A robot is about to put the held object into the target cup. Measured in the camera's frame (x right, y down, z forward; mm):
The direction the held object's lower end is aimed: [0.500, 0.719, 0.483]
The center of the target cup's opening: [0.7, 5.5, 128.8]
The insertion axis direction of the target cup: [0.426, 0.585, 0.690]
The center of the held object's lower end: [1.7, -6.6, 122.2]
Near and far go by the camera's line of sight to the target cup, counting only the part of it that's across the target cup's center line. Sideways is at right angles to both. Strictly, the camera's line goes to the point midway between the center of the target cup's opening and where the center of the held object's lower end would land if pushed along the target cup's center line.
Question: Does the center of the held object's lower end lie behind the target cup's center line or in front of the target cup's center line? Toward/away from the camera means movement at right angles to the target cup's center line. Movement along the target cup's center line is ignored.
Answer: behind
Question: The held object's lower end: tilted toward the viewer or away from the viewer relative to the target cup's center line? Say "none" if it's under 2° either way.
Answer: toward
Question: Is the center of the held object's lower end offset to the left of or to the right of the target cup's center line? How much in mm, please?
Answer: right, 7.9 mm
